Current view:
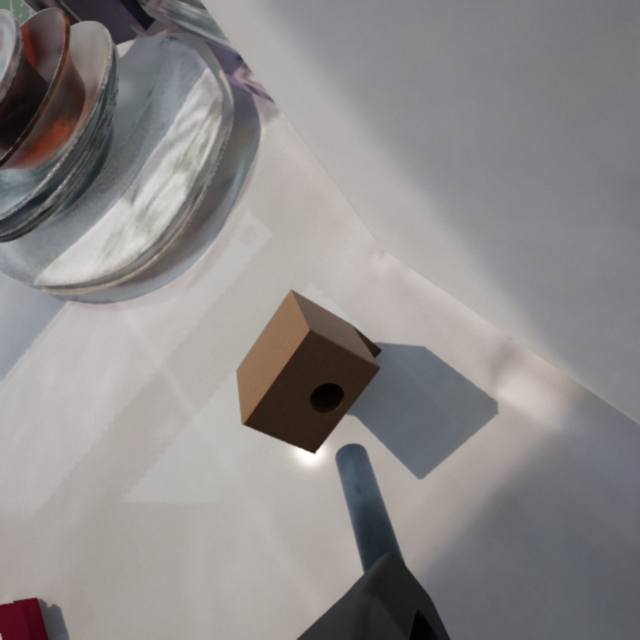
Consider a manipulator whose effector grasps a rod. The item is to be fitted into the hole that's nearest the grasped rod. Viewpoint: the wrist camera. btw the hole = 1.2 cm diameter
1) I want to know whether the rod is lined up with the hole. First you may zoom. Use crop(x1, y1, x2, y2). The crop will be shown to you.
crop(210, 330, 450, 570)
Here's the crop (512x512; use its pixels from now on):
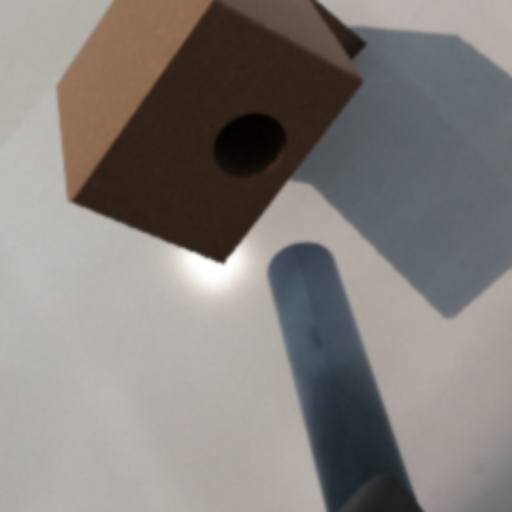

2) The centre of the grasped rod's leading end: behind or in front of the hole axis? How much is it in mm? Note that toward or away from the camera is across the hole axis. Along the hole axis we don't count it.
behind, 9.1 mm

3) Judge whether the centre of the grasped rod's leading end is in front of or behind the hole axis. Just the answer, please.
behind

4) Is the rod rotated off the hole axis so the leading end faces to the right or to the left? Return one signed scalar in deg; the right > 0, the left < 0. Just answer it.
5

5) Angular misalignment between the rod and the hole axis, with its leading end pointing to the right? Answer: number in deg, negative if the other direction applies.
5

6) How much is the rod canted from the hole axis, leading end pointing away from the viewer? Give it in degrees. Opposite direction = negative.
-4

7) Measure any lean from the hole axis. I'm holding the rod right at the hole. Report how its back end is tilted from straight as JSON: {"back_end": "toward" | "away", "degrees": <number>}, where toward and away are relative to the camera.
{"back_end": "away", "degrees": 4}

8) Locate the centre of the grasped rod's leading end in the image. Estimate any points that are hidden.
(299, 263)

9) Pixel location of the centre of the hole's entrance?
(250, 146)

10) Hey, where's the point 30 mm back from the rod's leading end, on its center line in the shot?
(355, 452)

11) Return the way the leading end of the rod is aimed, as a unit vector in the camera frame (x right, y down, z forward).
[-0.16, -0.49, 0.85]

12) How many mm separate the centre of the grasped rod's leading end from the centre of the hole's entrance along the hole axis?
18.6 mm

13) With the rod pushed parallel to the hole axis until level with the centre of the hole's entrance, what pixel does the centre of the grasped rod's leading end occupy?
(268, 187)

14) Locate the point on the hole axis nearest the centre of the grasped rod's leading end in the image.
(280, 219)
